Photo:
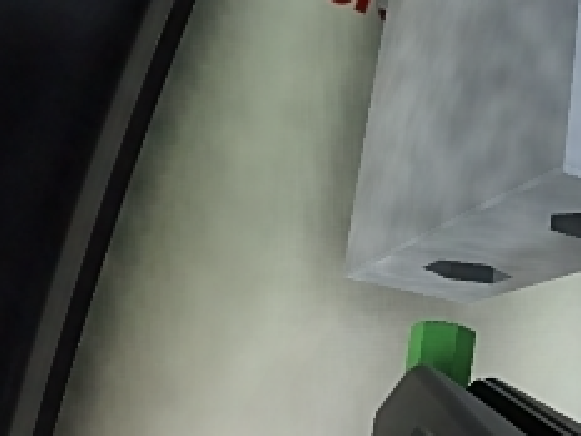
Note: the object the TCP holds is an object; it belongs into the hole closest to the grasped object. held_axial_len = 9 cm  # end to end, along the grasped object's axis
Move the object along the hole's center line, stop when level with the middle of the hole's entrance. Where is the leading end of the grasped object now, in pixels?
(452,263)
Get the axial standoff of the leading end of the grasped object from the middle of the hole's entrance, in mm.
7.9 mm
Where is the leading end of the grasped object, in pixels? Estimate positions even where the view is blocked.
(444,326)
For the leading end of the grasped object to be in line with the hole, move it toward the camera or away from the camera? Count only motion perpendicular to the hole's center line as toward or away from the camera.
Away
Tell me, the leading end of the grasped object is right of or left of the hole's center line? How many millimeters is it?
Left, 2.0 mm
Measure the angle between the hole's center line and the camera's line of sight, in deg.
76 deg
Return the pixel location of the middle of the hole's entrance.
(467,272)
